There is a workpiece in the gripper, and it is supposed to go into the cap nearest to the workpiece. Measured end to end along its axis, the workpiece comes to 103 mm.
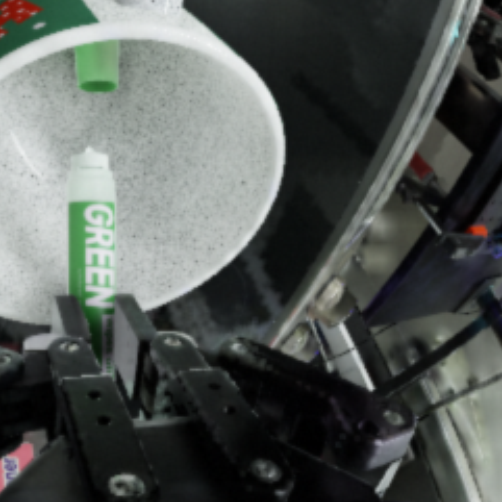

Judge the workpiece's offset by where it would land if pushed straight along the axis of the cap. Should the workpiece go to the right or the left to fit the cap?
It should go to the right.
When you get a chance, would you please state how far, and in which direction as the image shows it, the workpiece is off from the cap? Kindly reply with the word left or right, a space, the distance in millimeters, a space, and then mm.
left 3.6 mm
